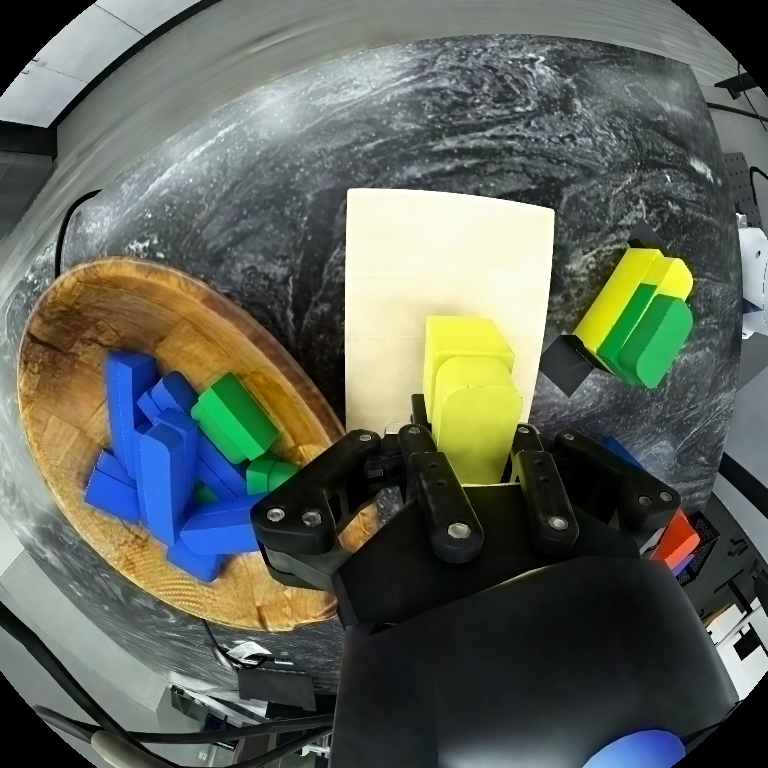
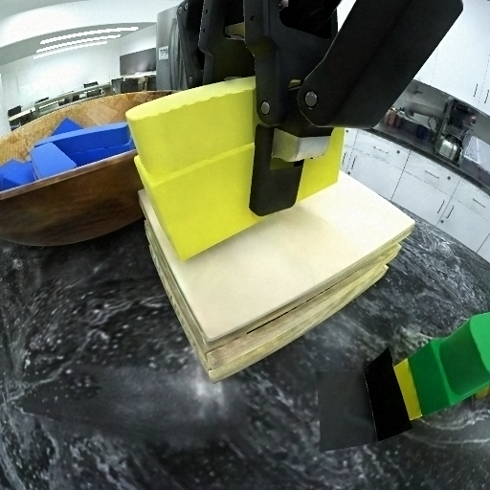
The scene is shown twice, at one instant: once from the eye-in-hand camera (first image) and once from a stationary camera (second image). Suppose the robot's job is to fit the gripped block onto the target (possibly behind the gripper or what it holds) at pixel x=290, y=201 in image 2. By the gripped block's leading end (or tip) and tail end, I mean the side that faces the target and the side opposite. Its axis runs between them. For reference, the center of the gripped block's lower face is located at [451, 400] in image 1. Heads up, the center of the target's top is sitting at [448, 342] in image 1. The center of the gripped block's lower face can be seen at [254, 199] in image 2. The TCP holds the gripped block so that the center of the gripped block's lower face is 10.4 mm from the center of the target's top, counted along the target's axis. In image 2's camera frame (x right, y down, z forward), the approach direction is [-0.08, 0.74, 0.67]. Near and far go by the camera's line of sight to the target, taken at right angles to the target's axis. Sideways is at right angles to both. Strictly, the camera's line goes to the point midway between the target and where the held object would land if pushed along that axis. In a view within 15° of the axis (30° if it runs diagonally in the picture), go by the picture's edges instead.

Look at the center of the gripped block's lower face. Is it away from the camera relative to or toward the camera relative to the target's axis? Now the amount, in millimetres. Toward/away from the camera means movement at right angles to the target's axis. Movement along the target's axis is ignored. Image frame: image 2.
toward, 21.7 mm

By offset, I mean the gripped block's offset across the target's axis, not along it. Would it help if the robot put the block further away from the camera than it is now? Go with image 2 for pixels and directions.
Yes

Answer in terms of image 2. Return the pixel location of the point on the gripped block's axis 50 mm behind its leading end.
[246, 102]

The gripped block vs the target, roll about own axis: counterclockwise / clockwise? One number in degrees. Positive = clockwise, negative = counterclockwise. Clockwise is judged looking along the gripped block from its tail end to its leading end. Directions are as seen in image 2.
-2

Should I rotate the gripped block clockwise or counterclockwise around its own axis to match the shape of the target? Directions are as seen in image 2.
clockwise

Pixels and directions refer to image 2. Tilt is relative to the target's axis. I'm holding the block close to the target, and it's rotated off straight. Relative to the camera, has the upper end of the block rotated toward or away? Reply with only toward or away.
toward

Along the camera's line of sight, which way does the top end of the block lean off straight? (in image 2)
Toward the camera

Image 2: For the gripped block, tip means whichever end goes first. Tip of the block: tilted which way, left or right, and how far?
8° to the right

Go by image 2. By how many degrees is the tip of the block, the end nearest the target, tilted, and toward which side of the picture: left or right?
8° to the right

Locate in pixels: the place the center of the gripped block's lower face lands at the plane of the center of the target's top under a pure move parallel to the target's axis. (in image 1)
[448, 393]

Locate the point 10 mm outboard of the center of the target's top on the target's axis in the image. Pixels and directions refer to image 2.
[293, 187]

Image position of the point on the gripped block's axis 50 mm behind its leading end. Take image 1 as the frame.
[464, 468]

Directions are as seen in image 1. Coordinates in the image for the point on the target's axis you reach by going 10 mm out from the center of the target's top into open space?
[451, 347]

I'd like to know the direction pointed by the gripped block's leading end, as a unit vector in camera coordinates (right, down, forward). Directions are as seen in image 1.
[0.05, -0.52, 0.85]

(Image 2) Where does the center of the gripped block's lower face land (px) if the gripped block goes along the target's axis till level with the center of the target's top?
[252, 215]

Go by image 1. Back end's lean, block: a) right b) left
b

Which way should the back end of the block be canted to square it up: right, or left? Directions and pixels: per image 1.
It should be canted right.

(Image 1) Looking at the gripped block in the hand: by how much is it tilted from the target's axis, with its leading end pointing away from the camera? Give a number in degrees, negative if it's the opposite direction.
-9

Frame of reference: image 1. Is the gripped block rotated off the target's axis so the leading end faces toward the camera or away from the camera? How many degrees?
toward, 9°
